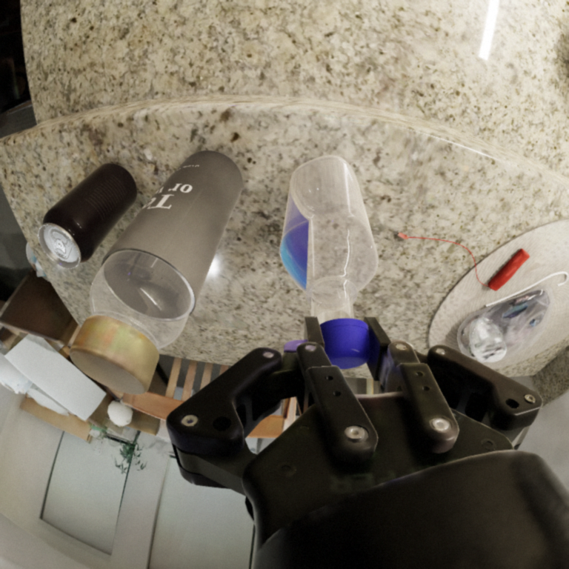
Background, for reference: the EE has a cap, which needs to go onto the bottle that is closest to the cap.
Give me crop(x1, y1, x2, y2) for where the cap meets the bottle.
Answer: crop(300, 270, 400, 370)
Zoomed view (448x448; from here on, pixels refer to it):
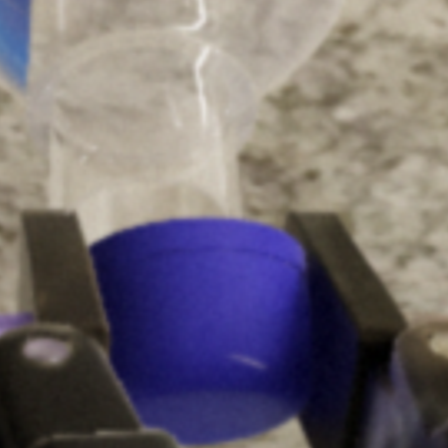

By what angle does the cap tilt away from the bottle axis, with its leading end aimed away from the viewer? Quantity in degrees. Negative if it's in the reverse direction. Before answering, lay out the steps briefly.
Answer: Leading end at (186, 268)
10 mm back along its center line: (191, 342)
If it were straight, that would be at (190, 335)
The difference has a component of 9.0 px away from the viewer
At about 4.39 px/mm, that's 9.0 / 4.39 = 2.1 mm
Its back end leans asin(2.1 / 10) = 12° that way, so its leading end points toward the viewer
Answer: -12

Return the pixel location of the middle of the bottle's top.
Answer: (145, 236)

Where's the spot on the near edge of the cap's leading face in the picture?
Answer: (186, 216)

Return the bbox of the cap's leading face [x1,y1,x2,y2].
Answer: [68, 215, 304, 312]

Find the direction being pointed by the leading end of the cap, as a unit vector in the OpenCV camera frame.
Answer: [0.03, -0.84, 0.54]

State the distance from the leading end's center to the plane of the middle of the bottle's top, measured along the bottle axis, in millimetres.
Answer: 5.4 mm

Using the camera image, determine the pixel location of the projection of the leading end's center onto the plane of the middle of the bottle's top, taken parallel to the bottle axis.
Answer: (185, 234)

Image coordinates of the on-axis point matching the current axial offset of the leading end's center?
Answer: (146, 270)
